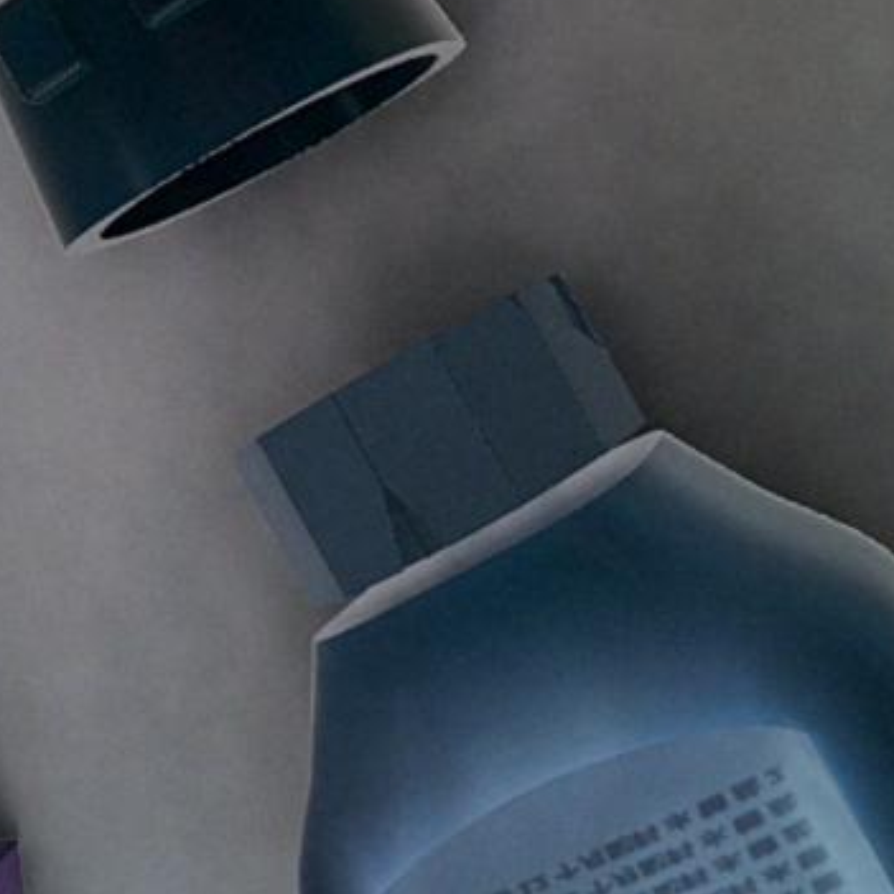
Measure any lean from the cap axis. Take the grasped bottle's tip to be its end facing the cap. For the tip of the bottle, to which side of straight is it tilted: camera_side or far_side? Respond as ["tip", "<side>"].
["tip", "far_side"]

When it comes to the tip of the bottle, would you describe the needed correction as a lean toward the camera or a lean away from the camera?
Toward

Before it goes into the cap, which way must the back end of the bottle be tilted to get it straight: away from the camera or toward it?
The back end must be tilted 6.6° away from the camera.
